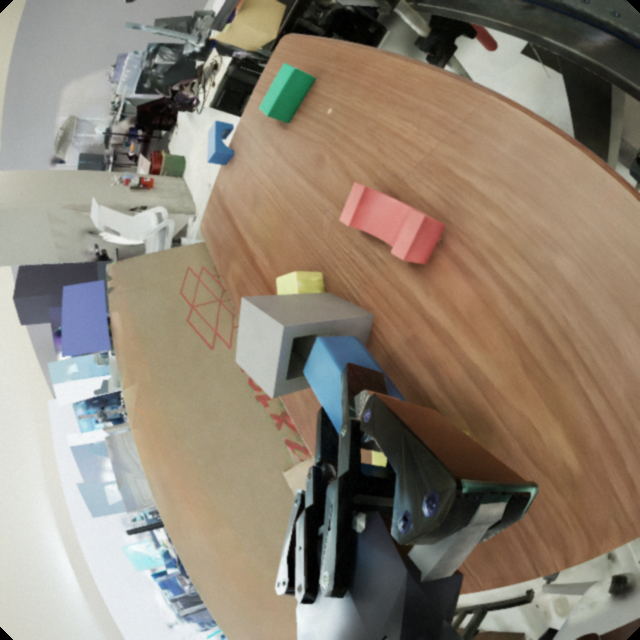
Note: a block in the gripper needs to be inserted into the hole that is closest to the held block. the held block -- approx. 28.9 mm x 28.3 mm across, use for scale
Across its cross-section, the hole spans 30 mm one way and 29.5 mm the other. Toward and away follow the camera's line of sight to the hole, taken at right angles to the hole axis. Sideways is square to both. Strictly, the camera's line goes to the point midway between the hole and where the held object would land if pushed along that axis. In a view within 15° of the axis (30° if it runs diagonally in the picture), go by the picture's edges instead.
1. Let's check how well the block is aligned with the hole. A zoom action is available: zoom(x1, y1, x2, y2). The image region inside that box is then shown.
zoom(230, 280, 360, 410)
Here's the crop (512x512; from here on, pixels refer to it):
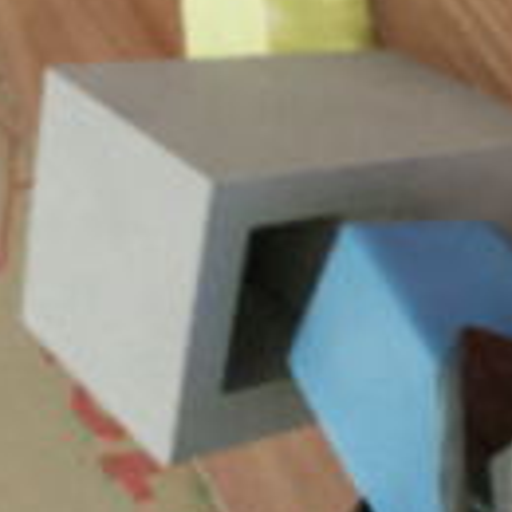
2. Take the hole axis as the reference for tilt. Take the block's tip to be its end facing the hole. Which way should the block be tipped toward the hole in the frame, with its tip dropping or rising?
dropping
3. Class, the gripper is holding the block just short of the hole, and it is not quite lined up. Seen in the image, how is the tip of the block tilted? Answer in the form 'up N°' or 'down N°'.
up 18.2°
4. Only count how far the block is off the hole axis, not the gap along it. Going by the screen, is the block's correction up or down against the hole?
The correction is down on the screen.
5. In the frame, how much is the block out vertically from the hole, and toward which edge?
8.8 mm, toward the top edge
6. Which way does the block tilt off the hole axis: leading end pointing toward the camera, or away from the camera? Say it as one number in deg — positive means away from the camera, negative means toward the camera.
1.8
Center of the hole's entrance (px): (309, 298)
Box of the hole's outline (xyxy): [220, 203, 395, 395]
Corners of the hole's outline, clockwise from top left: (248, 227), (395, 203), (360, 358), (220, 395)
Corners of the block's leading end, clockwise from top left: (340, 219), (498, 214), (433, 345), (283, 359)
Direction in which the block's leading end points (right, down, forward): [-0.42, -0.60, 0.68]
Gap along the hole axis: 11.3 mm
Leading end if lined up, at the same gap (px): (355, 331)
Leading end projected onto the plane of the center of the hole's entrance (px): (344, 256)
